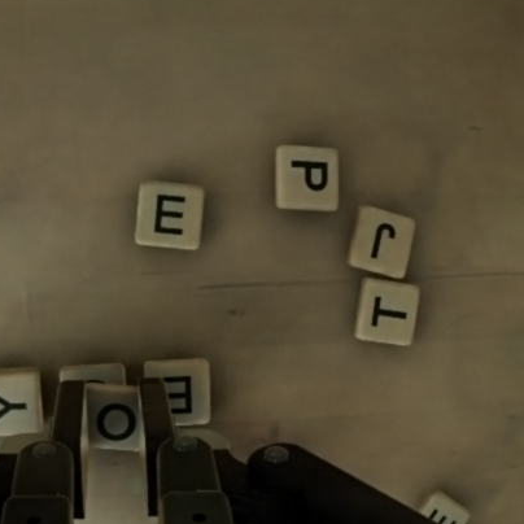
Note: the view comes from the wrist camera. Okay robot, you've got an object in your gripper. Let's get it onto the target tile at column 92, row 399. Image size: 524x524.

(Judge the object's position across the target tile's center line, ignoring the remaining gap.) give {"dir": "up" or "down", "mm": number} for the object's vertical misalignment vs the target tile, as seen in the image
{"dir": "down", "mm": 3.2}
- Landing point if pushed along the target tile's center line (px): (116, 409)
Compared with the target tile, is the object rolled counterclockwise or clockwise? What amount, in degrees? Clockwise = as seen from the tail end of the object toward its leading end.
Clockwise, 8 deg
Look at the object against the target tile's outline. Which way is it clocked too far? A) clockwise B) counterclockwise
A
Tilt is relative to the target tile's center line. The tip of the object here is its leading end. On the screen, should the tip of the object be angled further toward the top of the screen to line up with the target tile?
No
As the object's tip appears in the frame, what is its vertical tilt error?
Tip tilted up
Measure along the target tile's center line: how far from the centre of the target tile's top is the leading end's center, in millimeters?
Unclear from nearly end-on: probably 0 to 18 mm. A side view would help.
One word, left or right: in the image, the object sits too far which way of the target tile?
right
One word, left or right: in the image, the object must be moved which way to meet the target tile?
left
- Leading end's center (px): (115, 414)
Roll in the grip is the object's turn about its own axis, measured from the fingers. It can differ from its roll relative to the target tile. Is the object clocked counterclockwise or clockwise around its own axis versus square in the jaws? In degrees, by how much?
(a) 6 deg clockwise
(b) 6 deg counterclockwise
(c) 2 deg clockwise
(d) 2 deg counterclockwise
a
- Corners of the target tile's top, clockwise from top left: (58, 368), (123, 365), (127, 429), (63, 431)
